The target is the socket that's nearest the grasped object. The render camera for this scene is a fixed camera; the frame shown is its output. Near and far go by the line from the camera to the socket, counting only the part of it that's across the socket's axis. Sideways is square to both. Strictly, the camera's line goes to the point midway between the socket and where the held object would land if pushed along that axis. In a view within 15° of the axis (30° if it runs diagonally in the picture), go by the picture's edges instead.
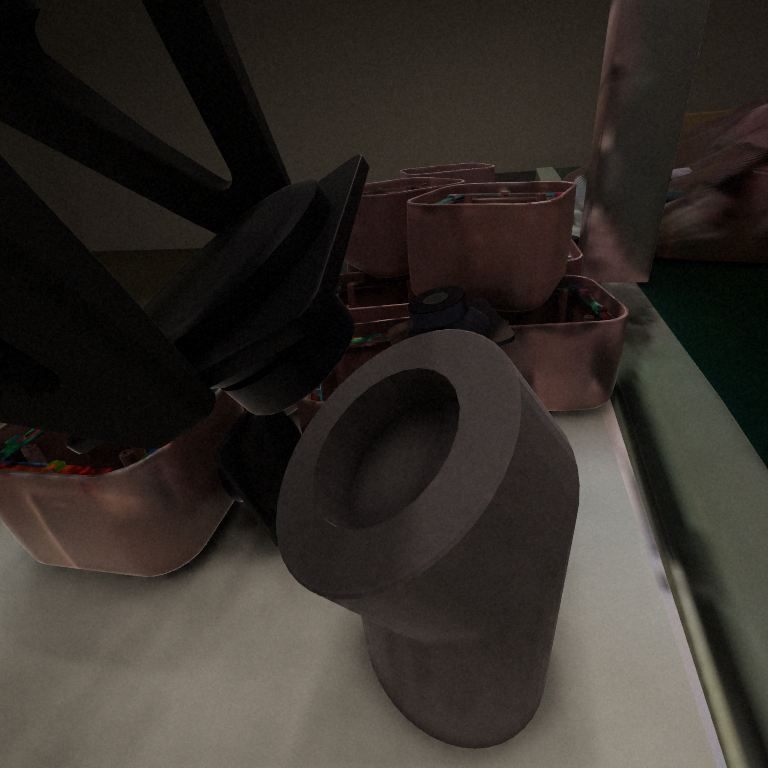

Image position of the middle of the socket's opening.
(379, 440)
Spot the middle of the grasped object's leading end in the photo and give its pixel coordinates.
(300, 360)
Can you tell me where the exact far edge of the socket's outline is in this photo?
(345, 410)
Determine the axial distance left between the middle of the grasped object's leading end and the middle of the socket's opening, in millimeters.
29.3
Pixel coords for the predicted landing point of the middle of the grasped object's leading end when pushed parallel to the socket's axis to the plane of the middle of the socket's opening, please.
(389, 437)
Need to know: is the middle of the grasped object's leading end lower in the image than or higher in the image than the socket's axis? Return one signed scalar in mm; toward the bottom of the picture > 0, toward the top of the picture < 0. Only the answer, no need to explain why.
-2.1
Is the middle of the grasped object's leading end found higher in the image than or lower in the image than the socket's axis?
higher
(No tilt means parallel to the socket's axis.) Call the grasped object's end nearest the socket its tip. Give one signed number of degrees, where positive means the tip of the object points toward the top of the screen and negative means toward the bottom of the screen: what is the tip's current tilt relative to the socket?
-3
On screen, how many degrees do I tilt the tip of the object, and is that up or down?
3°, up
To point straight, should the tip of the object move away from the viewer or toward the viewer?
toward
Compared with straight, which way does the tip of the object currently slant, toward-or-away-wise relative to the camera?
Away from the camera
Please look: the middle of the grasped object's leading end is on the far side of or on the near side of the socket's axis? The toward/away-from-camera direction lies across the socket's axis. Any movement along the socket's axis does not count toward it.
near side
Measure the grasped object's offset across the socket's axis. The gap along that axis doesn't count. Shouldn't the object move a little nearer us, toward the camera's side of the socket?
No
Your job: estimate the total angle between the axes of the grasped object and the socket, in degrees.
4
